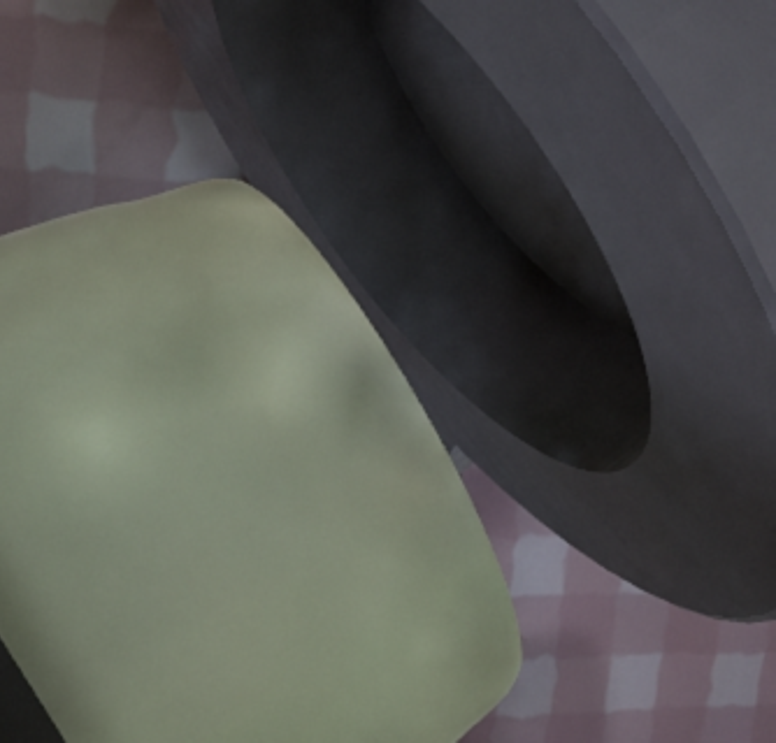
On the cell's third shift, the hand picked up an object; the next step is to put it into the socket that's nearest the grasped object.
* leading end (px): (365, 426)
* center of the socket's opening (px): (407, 202)
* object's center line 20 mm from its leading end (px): (201, 518)
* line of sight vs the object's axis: 79 degrees
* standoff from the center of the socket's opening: 18.3 mm
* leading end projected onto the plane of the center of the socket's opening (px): (499, 326)
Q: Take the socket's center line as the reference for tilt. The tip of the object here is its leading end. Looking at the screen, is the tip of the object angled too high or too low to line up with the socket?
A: Too low
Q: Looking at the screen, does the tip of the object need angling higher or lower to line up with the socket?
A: Higher
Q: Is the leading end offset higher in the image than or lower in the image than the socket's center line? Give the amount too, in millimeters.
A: 16.6 mm lower
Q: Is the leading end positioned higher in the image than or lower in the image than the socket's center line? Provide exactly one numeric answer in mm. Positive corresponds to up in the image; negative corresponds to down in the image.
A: -16.6
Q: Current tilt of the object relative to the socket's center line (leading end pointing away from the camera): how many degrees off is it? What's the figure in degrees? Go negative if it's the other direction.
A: -1
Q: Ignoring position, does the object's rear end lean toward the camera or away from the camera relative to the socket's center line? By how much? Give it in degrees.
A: 1 degree away
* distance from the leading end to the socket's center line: 16.6 mm
